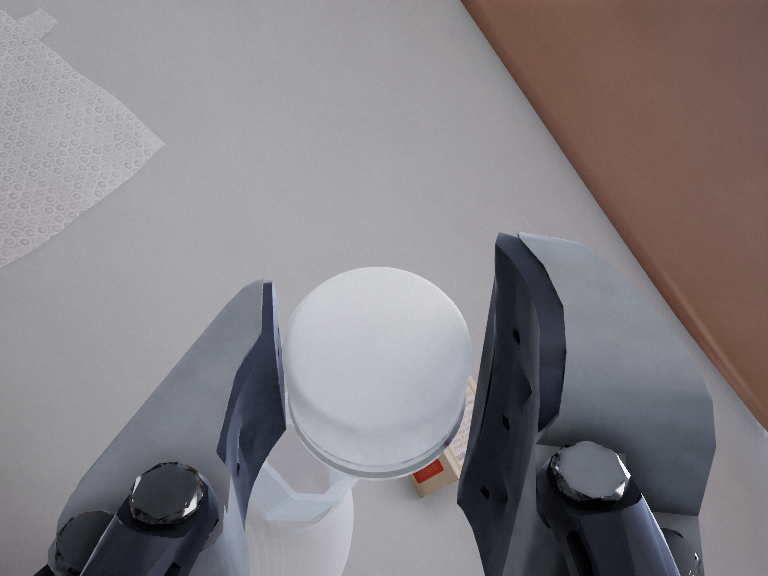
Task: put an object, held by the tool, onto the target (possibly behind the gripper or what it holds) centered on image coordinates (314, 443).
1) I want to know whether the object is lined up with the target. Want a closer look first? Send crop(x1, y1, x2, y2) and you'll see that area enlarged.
crop(170, 176, 570, 576)
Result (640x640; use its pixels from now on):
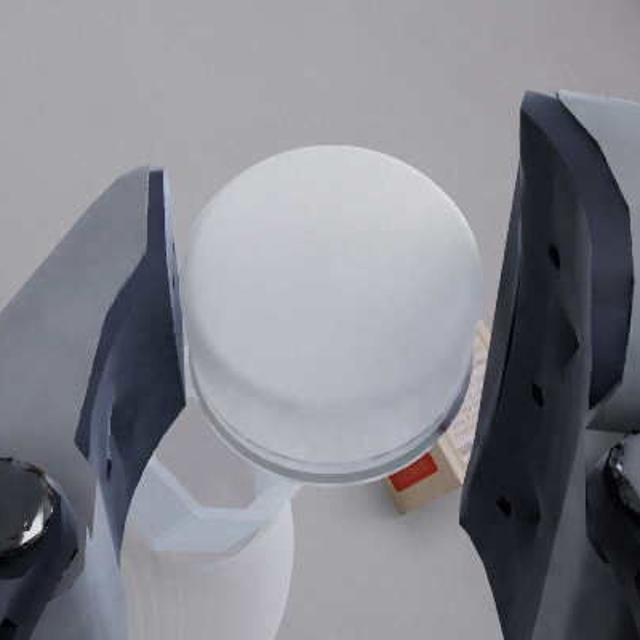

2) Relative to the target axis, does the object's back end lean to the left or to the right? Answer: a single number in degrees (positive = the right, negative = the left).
-26

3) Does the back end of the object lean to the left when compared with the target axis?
Yes

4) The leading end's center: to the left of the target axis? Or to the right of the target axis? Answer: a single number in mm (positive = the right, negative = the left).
0.3

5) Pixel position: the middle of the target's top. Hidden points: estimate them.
[231, 427]

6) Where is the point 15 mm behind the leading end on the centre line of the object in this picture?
[329, 291]

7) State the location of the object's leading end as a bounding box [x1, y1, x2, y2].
[189, 224, 472, 486]

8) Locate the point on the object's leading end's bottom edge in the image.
[330, 487]

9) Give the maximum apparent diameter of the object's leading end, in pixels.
283

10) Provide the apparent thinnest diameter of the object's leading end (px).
262

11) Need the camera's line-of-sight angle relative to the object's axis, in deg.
23

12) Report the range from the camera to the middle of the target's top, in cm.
16.8 cm

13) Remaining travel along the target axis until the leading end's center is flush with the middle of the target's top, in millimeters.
30.2 mm

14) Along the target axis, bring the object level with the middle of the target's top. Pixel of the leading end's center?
[233, 427]

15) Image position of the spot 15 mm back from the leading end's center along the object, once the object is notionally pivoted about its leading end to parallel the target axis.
[393, 297]
